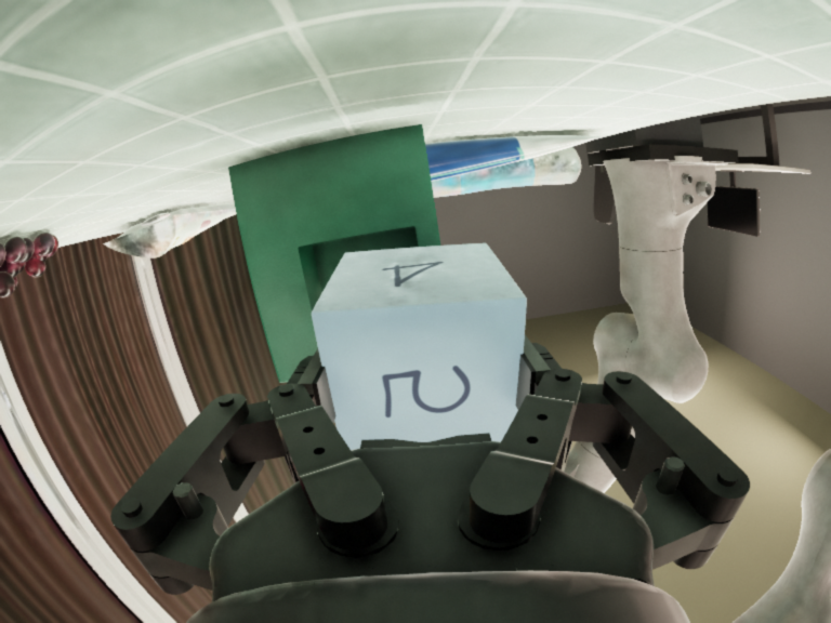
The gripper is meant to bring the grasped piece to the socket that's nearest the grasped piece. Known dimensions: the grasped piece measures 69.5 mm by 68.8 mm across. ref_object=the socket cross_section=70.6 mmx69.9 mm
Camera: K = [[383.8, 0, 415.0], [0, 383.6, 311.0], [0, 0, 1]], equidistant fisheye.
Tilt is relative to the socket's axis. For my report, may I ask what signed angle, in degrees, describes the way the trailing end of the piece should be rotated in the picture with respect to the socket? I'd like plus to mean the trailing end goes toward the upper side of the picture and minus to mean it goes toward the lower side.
+7°

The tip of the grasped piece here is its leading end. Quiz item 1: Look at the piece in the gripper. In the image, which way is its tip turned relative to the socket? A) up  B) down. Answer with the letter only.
A

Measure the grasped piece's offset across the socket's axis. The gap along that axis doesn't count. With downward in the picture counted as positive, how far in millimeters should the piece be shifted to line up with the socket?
-1.3 mm

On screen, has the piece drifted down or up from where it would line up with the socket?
Down
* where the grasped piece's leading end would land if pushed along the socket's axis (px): (418, 295)

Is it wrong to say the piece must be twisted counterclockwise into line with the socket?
No

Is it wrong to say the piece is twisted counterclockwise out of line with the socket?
Yes
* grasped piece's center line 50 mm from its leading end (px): (423, 363)
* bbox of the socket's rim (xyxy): [297, 225, 432, 354]
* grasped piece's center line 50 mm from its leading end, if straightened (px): (422, 349)
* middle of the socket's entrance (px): (365, 293)
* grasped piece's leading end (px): (419, 311)
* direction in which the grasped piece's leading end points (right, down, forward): [-0.01, -0.41, 0.91]
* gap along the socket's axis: 32.7 mm
